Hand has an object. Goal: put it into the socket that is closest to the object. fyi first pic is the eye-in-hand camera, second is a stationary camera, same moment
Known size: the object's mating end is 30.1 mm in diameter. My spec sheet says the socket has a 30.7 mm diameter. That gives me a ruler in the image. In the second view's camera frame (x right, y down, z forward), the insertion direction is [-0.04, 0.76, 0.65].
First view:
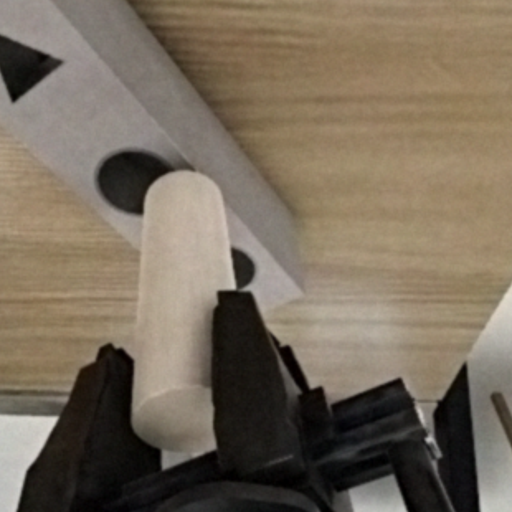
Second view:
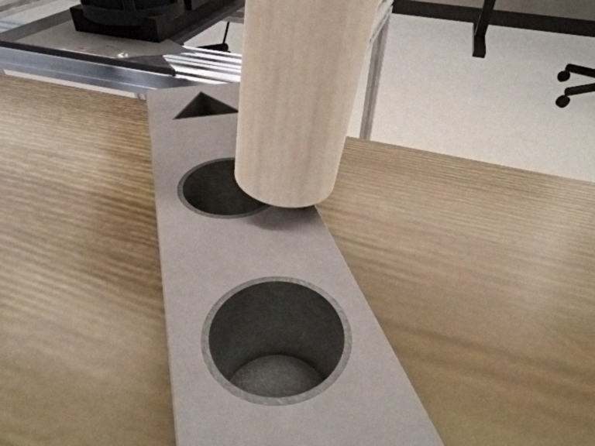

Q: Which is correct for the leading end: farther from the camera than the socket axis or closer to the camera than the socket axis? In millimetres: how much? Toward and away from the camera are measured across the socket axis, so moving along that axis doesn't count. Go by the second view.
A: closer, 9.5 mm
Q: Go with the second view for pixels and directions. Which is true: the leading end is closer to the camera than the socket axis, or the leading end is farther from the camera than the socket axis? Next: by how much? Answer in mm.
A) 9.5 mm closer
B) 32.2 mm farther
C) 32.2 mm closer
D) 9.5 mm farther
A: A
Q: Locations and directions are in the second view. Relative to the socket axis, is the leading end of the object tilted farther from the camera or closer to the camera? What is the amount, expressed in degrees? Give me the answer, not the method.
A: closer, 1 degree
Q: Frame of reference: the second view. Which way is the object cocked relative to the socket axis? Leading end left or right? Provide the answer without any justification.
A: left
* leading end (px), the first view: (183, 202)
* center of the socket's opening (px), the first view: (136, 184)
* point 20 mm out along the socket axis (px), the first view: (128, 217)
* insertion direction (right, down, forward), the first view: [0.04, -0.66, 0.75]
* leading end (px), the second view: (284, 178)
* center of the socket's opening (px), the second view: (230, 185)
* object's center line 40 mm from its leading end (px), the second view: (305, 40)
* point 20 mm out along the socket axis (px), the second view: (226, 130)
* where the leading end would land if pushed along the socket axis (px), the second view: (283, 201)
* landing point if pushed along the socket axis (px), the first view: (185, 189)
